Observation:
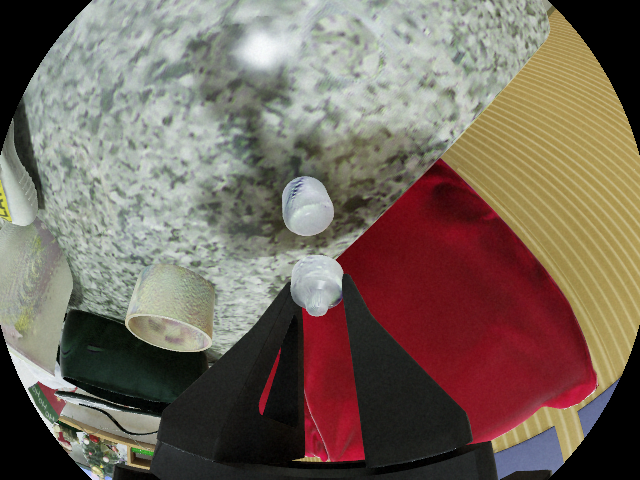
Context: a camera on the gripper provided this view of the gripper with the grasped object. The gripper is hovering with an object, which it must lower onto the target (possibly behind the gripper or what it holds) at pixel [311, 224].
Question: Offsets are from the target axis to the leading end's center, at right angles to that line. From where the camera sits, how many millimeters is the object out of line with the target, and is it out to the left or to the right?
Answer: 2.3 mm, to the left
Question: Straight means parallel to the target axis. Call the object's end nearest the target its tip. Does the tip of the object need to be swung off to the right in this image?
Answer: No.
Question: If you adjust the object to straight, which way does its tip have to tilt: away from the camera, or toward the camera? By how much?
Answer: Toward the camera, 10 degrees
